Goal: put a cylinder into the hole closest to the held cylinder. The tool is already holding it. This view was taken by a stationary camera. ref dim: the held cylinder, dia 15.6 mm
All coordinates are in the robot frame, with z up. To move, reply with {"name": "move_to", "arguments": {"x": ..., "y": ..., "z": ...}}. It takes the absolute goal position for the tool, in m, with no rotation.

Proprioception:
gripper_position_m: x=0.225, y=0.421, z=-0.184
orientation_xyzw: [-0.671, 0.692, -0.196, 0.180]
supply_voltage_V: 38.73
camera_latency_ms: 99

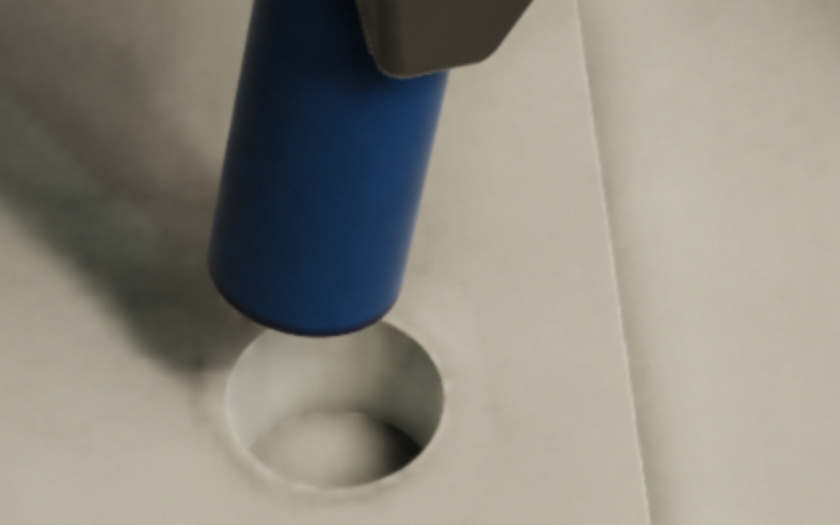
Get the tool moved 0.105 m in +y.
{"name": "move_to", "arguments": {"x": 0.225, "y": 0.526, "z": -0.184}}
